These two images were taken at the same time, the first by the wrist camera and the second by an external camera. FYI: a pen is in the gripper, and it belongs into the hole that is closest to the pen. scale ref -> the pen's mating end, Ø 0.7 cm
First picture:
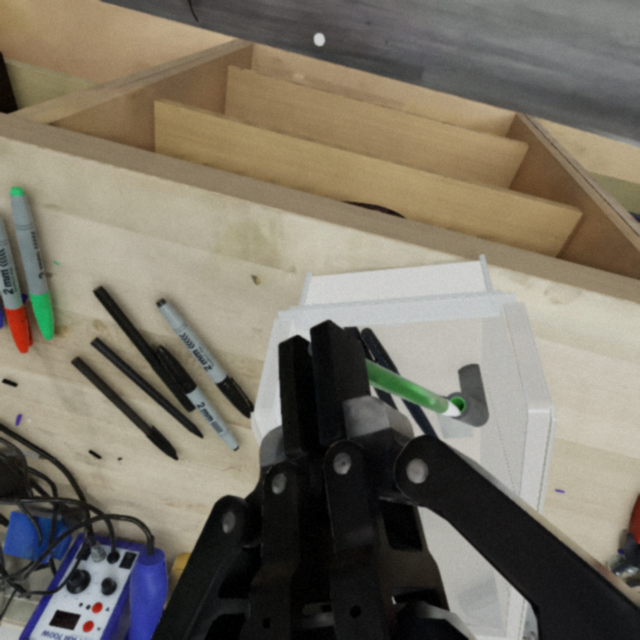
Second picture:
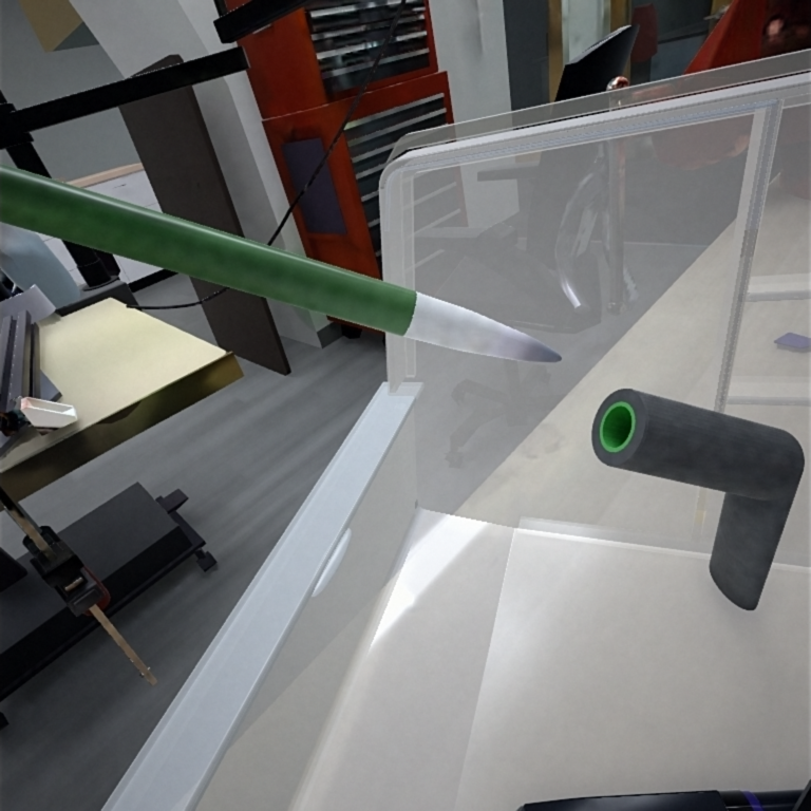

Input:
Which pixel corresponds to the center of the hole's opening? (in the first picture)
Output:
(456, 405)
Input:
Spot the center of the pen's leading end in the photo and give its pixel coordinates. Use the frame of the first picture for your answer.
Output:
(459, 413)
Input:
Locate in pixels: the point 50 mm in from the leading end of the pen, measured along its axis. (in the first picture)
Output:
(427, 399)
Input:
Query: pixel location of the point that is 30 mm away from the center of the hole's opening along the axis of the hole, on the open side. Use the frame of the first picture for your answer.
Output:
(439, 396)
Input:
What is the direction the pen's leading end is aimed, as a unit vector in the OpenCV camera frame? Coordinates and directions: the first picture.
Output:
[0.55, 0.30, 0.78]
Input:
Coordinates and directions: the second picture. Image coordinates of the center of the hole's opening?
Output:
(616, 426)
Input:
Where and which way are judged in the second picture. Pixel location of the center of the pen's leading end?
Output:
(560, 359)
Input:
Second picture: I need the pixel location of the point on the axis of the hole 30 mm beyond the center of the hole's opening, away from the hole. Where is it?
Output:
(485, 394)
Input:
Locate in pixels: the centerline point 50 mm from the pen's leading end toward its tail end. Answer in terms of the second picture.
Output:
(311, 285)
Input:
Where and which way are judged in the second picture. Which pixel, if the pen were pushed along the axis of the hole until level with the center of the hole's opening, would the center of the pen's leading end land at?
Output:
(631, 378)
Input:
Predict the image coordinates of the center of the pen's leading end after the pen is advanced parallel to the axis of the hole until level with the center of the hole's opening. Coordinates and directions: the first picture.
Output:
(468, 417)
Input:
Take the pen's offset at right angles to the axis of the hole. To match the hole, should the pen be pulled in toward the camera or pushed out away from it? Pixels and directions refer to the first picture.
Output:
Pushed out
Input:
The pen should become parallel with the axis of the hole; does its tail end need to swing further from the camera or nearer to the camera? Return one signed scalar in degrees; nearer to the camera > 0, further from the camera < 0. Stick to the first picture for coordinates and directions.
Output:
-1.4
